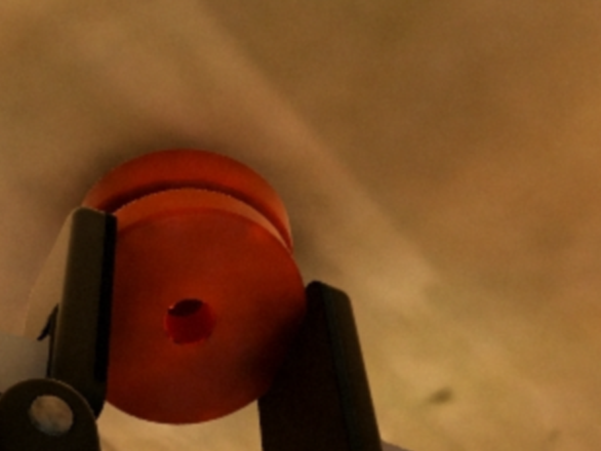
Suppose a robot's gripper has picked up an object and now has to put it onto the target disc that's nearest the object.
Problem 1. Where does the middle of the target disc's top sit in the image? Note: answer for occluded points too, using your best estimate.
(182, 269)
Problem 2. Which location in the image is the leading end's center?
(181, 294)
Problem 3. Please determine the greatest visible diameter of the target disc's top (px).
223 px
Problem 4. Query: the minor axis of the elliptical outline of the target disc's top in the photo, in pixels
171 px
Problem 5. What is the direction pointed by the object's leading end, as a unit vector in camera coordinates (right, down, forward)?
[-0.15, -0.30, 0.94]
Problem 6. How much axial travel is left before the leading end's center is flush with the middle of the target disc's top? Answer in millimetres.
6 mm
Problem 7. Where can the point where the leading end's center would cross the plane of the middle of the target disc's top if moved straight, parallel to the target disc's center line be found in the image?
(181, 268)
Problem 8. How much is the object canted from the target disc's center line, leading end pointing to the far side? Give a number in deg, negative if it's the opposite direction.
15
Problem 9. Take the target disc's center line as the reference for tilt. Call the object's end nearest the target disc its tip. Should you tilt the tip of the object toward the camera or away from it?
toward
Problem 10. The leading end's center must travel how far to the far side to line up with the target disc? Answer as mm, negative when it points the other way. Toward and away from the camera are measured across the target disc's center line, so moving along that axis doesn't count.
0
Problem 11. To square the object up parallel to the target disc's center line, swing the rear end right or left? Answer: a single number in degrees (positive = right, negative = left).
-8
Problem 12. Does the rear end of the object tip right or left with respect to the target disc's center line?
right
